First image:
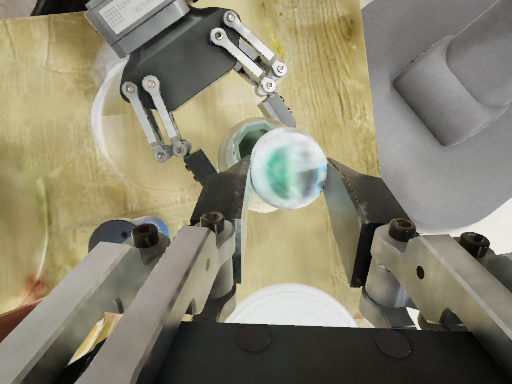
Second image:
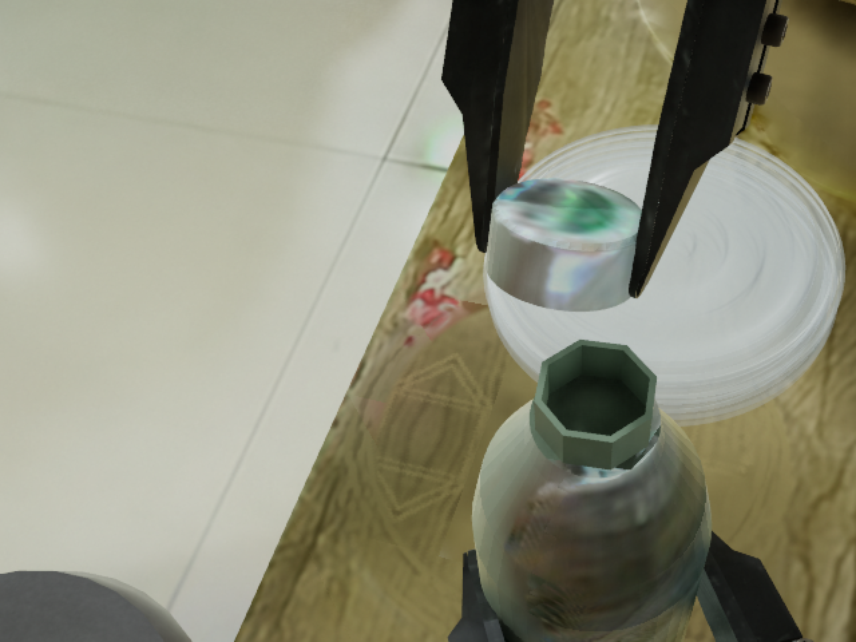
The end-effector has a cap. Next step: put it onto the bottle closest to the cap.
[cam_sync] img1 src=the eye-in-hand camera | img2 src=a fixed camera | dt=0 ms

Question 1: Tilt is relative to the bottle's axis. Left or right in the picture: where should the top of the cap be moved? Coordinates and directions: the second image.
Left

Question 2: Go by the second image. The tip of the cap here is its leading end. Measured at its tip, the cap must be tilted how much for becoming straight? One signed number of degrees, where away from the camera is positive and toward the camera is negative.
+23°

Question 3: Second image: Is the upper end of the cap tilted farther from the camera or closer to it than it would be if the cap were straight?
farther

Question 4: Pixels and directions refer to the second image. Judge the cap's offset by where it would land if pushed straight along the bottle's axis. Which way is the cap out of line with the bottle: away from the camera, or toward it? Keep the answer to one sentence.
It is out of line away from the camera.

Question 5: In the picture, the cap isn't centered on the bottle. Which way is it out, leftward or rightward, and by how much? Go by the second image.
Leftward, 7.2 mm

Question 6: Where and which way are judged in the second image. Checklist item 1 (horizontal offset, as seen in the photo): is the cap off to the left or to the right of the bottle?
Left
